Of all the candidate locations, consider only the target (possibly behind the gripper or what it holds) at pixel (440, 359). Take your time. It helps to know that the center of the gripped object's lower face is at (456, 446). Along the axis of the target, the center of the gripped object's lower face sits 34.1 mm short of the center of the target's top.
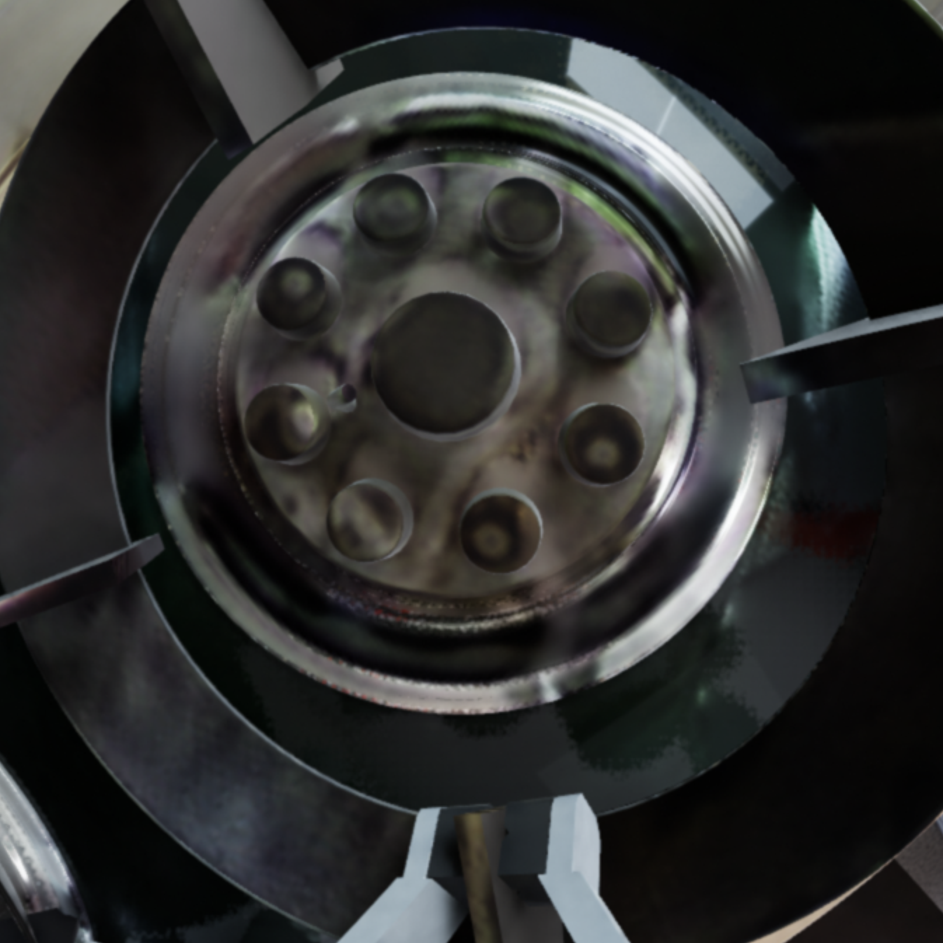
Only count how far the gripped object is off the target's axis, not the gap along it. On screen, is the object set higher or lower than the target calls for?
lower
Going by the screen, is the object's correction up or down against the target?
The correction is up on the screen.
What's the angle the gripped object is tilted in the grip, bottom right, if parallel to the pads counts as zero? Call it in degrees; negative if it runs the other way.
0
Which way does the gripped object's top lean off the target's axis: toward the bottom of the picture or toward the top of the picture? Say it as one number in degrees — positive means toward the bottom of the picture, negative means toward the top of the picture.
9
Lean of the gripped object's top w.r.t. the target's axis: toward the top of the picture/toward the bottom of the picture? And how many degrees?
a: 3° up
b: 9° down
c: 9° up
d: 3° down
b
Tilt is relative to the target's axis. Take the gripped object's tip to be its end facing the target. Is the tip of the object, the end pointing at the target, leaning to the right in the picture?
Yes
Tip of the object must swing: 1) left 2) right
1
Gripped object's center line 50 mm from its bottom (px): (359, 492)
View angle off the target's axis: 11°
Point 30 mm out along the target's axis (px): (427, 340)
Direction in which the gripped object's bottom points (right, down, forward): [0.28, -0.23, 0.93]
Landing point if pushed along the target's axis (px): (465, 448)
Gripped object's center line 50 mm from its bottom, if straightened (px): (428, 439)
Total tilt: 16°
